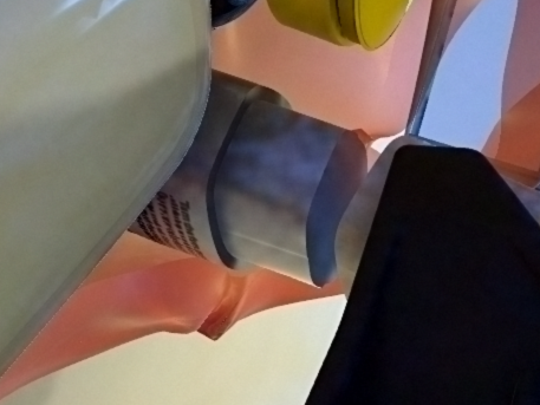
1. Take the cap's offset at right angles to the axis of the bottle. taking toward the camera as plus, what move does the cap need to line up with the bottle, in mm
-2.0 mm
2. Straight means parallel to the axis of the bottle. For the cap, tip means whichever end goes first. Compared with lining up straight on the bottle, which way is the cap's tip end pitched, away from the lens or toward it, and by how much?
Away from the lens, 17°
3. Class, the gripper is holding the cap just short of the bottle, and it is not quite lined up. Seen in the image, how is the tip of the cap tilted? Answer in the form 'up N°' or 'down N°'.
up 6°
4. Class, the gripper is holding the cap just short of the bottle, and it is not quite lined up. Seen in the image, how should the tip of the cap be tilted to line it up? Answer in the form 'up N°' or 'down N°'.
down 6°
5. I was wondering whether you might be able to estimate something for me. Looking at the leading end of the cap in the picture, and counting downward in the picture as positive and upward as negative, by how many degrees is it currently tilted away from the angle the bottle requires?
-6°
